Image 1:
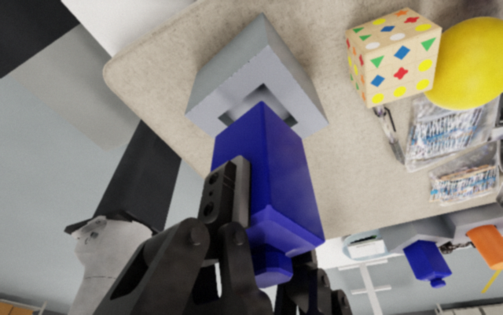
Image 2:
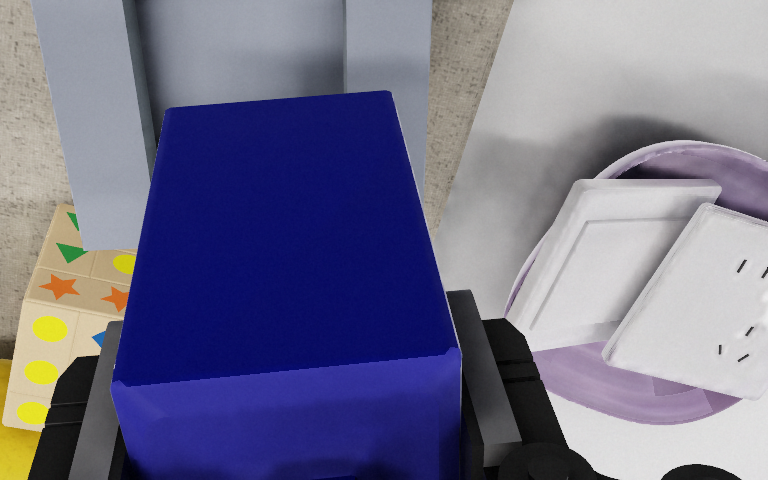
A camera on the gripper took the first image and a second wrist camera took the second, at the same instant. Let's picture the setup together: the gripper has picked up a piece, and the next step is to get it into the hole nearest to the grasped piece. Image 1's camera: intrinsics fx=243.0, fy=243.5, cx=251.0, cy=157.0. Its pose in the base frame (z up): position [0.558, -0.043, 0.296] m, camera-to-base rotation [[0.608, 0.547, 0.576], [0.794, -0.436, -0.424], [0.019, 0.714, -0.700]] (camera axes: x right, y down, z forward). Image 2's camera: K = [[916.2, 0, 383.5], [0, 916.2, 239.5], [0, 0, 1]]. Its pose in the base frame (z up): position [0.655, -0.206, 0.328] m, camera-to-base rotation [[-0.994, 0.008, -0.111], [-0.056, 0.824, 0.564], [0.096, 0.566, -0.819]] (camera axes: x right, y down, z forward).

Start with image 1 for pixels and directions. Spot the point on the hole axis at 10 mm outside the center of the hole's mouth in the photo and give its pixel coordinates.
(258, 127)
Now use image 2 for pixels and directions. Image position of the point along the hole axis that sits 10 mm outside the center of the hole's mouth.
(241, 108)
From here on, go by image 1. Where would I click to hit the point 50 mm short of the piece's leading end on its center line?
(261, 195)
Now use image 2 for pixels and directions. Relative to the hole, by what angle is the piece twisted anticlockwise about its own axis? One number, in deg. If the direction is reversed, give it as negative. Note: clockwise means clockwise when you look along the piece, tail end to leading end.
3
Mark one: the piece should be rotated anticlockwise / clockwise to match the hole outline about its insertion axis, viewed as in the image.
clockwise
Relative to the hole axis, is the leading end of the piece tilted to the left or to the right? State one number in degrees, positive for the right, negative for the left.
-1
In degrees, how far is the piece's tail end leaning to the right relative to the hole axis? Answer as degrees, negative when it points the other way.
1
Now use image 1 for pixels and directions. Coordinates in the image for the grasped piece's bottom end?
(258, 137)
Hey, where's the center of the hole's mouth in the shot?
(258, 120)
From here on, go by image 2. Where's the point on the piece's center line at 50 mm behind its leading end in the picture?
(296, 354)
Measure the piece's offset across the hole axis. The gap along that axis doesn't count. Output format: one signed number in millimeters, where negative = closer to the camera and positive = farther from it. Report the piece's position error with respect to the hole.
6
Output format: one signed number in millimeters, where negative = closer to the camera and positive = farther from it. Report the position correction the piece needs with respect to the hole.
-6
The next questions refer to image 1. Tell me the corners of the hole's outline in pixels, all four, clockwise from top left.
(217, 117), (263, 82), (298, 122), (254, 149)
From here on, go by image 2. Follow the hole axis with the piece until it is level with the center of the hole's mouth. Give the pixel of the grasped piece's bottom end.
(288, 114)
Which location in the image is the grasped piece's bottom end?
(289, 193)
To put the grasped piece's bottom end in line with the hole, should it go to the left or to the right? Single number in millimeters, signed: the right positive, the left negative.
-11
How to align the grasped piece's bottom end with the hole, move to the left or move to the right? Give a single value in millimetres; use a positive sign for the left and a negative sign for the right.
11
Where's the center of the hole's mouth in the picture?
(242, 89)
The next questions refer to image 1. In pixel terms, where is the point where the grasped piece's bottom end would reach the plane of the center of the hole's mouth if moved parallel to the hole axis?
(256, 108)
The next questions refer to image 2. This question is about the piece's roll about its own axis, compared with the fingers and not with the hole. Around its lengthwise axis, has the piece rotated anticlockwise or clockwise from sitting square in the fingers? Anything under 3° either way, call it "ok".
ok
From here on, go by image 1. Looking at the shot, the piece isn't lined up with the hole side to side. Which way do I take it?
Right
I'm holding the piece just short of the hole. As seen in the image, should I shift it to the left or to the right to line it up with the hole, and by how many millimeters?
To the right, 1 mm
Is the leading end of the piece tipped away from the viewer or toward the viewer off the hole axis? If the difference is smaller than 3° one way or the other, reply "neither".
neither
